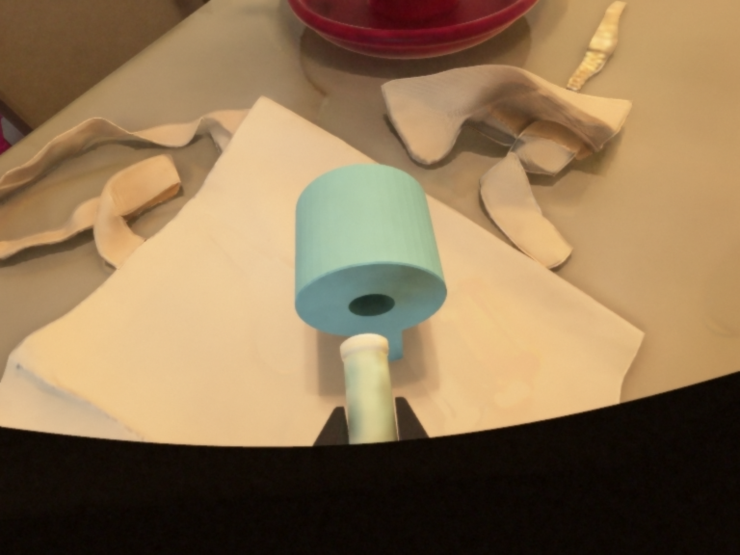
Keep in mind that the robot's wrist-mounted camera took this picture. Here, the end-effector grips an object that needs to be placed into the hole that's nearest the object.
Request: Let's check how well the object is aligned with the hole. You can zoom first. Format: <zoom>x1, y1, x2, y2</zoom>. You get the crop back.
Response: <zoom>260, 280, 470, 490</zoom>
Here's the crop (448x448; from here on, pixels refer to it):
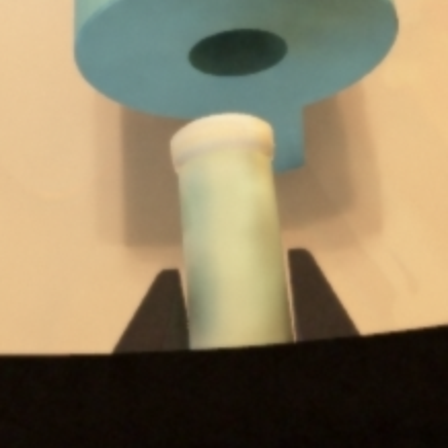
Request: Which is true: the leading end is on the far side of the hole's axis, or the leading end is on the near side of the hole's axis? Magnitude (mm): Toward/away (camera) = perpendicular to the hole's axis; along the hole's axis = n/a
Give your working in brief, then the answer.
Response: Leading end at (221, 133), hole at (237, 53)
Gap along the axis ≈ 16.6 mm
Pushed straight in, it lands at (213, 51)
Its miss has a component of 5.3 px to the near side
Scale that way ≈ 2.5 px/mm
Offset = 5.3 / 2.5 = 2.1 mm
=> 2.1 mm to the near side
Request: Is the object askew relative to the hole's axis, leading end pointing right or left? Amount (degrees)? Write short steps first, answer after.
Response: Leading end at (221, 133)
30 mm back along its center line: (238, 307)
If it were straight, that would be at (236, 308)
The difference has a component of 1.4 px right
At about 6.29 px/mm, that's 1.4 / 6.29 = 0.2 mm
Its tail end leans asin(0.2 / 30) = 0° that way
=> 0°
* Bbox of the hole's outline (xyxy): [188, 28, 287, 76]
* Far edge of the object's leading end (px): (223, 152)
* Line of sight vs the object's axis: 67°
